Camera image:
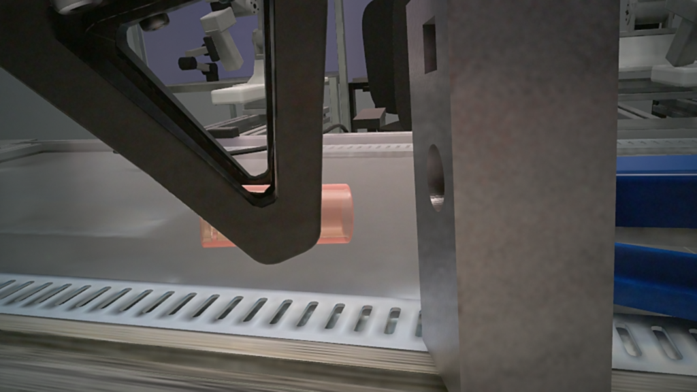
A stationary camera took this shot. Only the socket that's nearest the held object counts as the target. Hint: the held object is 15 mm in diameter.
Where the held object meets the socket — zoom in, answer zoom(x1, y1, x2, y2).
zoom(310, 90, 510, 290)
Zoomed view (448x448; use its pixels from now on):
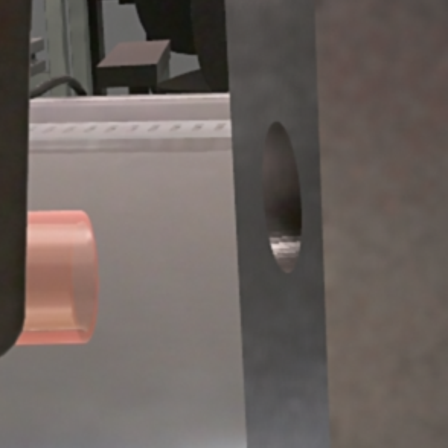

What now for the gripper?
Tilt the held object's back end 3.7 degrees toward the bottom of the picture and 9.0 degrees further from the camera, pivoting on its leading end. Shift the held object 7.0 mm toward the top of the picture and 1.4 mm nearer to the camera. Then push it straight in.
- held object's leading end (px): [83, 276]
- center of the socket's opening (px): [280, 197]
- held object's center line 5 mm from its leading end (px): [39, 278]
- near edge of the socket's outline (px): [300, 193]
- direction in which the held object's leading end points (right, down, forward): [0.98, -0.02, 0.22]
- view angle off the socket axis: 76.0 degrees
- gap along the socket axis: 22.9 mm
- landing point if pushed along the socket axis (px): [283, 259]
